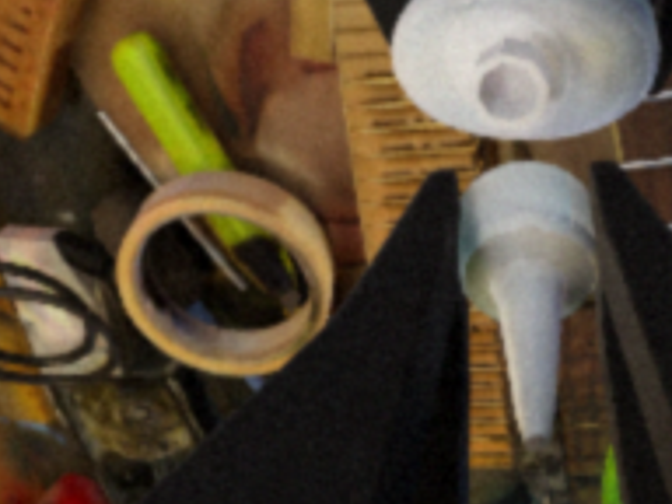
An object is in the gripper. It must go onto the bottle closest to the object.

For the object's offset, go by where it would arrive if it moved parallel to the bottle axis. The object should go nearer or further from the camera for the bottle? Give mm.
Nearer, 3.0 mm.
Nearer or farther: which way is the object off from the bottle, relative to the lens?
Farther
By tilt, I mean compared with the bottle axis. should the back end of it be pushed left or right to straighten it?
left
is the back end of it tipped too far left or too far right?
right
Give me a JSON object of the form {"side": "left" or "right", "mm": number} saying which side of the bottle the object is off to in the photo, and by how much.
{"side": "right", "mm": 5.8}
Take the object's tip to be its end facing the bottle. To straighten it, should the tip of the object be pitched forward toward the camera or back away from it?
The tip should be pitched back away from the camera.
